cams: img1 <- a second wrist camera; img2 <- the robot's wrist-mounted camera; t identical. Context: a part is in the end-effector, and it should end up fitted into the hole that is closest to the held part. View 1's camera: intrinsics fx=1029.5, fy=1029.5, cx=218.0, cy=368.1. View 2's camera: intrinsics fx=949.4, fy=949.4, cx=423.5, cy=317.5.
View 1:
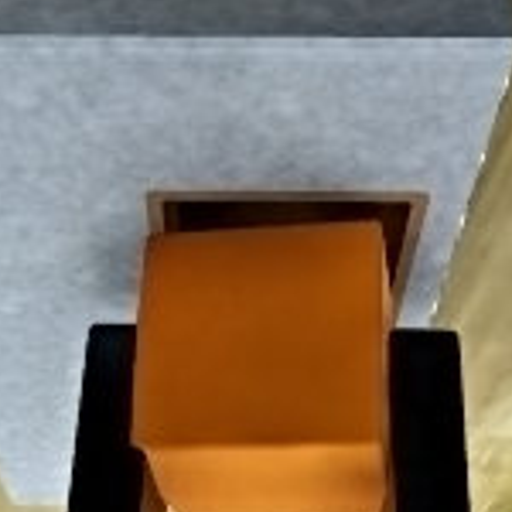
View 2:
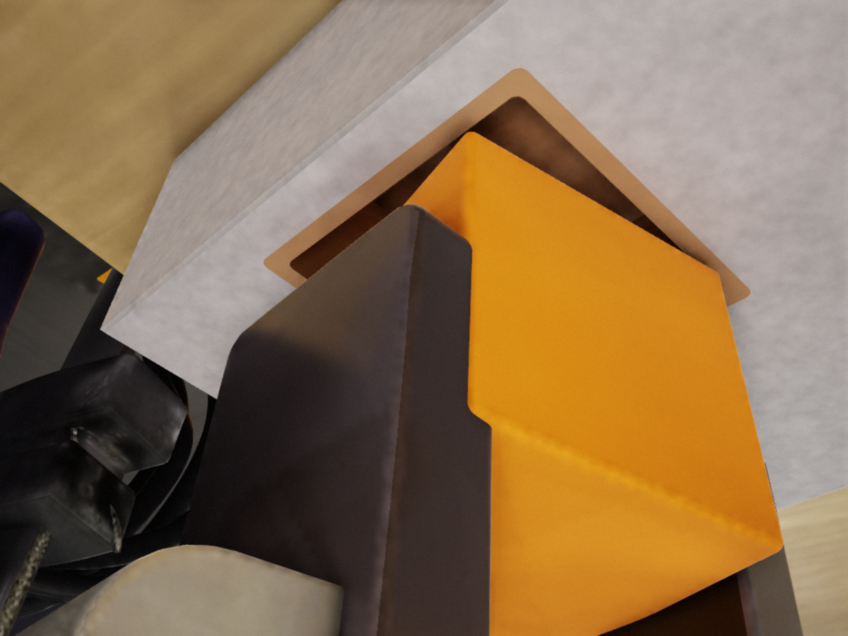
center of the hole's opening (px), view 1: (281, 271)
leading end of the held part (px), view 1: (279, 285)
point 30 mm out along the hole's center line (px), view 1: (283, 508)
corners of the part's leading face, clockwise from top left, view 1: (144, 231), (381, 216), (396, 332), (198, 340)
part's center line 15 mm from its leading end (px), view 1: (274, 400)
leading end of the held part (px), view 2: (502, 296)
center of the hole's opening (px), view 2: (502, 278)
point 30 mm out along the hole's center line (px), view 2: (481, 595)
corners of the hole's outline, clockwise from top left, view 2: (286, 264), (517, 92), (725, 291), (490, 409)
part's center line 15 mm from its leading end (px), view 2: (506, 438)
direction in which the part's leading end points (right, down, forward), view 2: [0.04, -0.74, 0.67]
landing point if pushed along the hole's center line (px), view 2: (503, 280)
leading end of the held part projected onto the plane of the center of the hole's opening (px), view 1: (279, 271)
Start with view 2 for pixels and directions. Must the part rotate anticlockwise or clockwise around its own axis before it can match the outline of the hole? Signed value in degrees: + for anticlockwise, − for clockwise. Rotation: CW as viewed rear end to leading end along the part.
-11
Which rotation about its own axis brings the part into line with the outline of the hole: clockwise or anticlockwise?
clockwise
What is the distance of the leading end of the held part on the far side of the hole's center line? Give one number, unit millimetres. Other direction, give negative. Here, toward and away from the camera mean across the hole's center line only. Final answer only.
0.3
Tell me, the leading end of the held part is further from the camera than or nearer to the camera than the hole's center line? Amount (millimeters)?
0.3 mm further
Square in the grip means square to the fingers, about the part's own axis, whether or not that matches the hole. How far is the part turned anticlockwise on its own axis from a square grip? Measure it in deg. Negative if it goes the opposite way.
9
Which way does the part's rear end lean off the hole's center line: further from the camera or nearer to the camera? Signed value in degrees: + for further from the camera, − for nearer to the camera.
0
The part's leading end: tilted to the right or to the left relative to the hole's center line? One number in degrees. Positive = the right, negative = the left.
-4
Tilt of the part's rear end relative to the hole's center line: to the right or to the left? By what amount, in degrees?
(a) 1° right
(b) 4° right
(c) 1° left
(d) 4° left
b
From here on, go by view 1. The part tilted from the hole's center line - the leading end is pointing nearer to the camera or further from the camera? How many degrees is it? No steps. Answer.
3° nearer
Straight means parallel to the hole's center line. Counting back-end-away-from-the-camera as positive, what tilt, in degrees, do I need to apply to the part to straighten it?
-3 degrees
